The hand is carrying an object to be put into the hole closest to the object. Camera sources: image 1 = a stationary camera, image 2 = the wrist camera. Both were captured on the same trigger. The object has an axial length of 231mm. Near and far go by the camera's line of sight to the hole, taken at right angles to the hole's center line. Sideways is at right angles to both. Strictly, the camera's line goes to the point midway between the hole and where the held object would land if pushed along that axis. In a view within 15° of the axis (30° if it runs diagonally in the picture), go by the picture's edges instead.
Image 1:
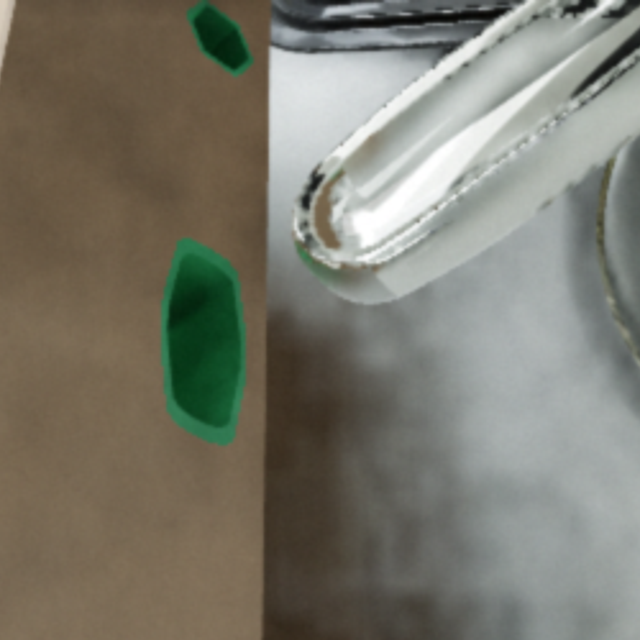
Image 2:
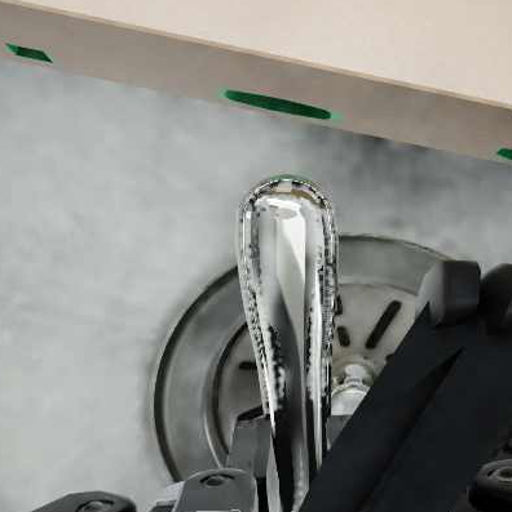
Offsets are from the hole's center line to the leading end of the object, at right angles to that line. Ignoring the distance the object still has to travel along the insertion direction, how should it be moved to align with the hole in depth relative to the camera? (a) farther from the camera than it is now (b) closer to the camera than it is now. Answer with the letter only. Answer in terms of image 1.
b
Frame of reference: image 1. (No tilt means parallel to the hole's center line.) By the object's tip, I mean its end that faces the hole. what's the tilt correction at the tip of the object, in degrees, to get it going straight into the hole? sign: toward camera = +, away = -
-17°
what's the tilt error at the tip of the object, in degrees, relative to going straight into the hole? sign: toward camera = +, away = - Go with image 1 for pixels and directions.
+17°
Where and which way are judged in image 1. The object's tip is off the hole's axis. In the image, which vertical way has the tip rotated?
Down
